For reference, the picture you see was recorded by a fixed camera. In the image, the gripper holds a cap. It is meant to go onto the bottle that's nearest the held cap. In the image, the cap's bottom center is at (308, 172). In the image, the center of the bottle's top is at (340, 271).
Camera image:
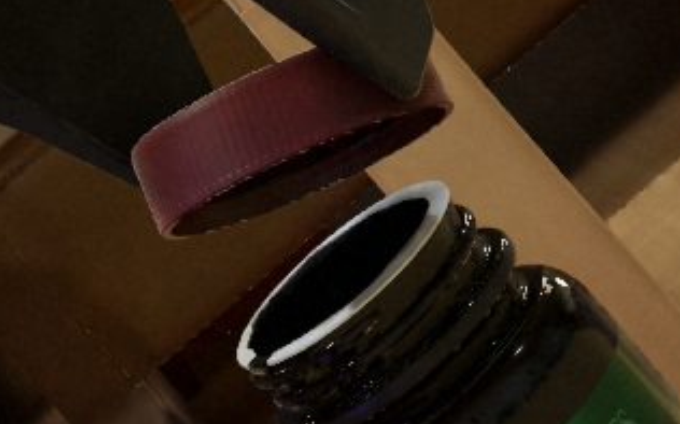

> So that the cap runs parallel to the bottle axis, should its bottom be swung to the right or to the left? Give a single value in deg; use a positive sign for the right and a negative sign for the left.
17
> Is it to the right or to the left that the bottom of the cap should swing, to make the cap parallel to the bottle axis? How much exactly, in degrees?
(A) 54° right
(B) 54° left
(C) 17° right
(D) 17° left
C
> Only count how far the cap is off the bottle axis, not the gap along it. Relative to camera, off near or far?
Near
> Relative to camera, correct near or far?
Far
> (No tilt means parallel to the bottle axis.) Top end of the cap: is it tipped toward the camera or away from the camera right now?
away
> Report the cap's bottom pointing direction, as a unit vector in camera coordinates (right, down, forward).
[0.41, 0.91, -0.12]
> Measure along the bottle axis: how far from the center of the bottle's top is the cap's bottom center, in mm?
18 mm
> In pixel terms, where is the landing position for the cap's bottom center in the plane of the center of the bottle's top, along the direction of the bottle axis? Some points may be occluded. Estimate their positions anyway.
(397, 274)
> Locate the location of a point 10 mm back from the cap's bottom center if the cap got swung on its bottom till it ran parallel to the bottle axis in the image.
(258, 114)
